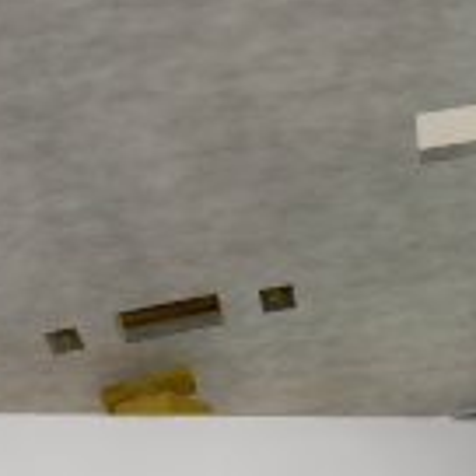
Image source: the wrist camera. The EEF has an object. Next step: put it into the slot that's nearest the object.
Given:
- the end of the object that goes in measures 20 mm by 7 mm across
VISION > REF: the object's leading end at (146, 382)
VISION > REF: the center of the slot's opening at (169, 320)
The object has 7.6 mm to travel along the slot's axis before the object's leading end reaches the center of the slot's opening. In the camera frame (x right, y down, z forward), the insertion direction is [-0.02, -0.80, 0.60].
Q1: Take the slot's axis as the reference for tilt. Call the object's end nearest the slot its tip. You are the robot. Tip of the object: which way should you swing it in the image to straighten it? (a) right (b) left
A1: a
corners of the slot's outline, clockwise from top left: (114, 316), (216, 295), (223, 324), (125, 343)
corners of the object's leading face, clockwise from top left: (97, 385), (188, 360), (195, 380), (106, 404)
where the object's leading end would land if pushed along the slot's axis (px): (145, 356)

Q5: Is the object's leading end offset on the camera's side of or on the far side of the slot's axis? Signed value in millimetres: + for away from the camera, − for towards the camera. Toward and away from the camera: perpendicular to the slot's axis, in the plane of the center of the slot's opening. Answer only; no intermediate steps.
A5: 10.9

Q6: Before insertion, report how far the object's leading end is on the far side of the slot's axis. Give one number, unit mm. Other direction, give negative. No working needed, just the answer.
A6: 10.9

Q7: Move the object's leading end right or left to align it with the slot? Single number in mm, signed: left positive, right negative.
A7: -5.7
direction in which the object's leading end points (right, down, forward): [-0.12, -0.79, 0.60]

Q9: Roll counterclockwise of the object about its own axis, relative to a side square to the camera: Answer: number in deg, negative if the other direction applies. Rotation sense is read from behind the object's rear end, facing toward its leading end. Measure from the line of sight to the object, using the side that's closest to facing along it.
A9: 7.9
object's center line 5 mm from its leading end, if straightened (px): (147, 400)
